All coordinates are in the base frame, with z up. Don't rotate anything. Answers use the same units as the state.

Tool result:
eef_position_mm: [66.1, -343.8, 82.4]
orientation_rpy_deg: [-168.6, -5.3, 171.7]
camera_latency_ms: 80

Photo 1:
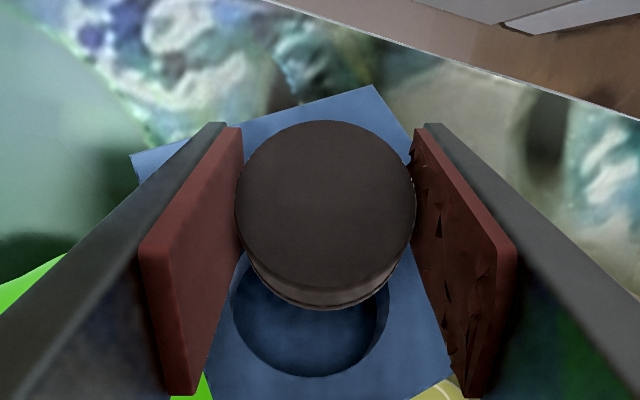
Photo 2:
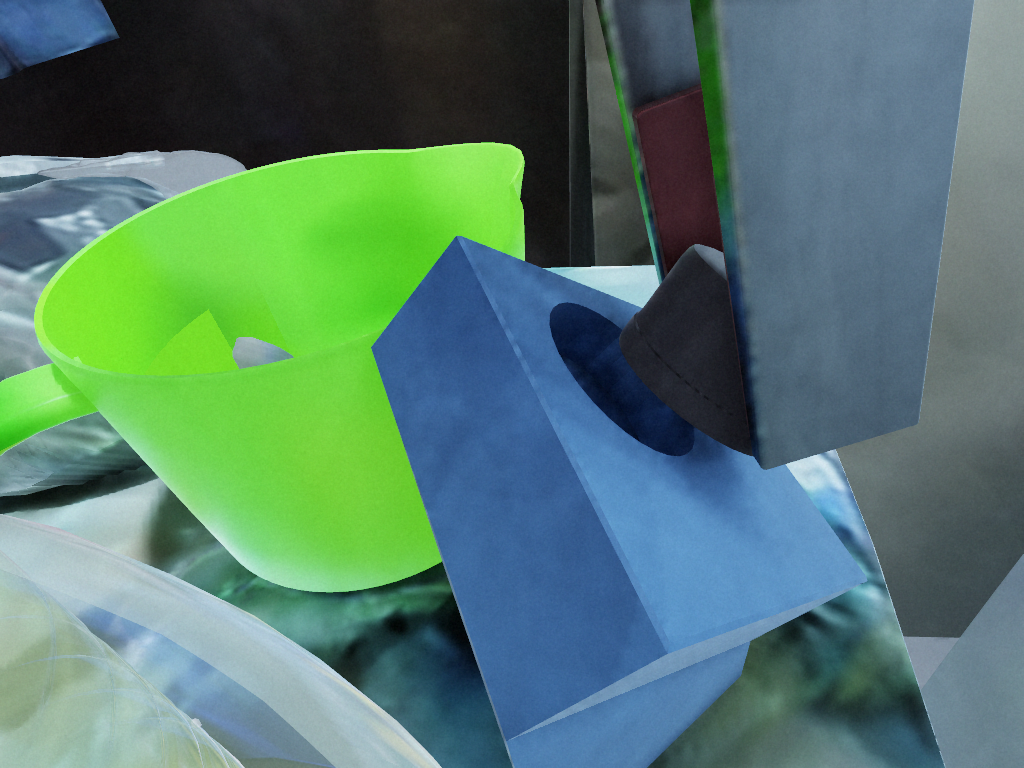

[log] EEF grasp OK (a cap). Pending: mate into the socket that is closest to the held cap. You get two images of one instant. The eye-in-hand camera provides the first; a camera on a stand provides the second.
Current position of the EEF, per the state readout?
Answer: [66.1, -343.8, 82.4]
